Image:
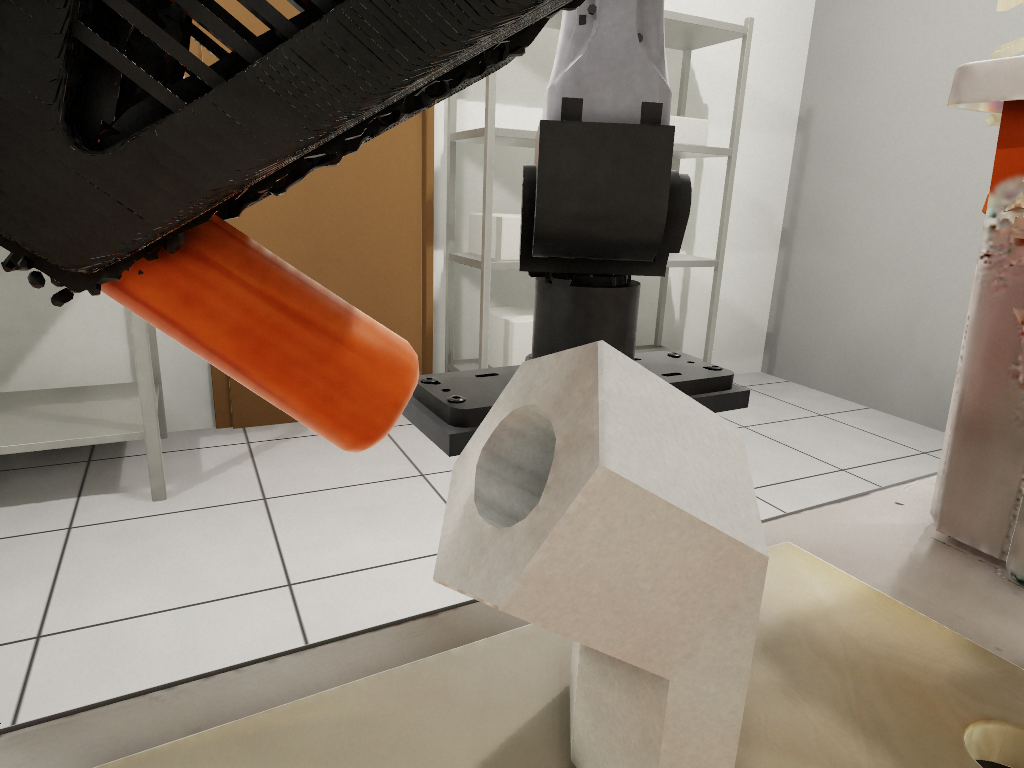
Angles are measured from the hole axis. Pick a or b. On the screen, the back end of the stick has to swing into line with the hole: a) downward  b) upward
a
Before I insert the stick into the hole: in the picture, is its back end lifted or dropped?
Lifted
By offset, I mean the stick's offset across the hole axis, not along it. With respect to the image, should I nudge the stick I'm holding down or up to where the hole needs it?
up
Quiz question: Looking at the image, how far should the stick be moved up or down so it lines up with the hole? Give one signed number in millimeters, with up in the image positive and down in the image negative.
+1 mm
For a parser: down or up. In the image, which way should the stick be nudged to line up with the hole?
up
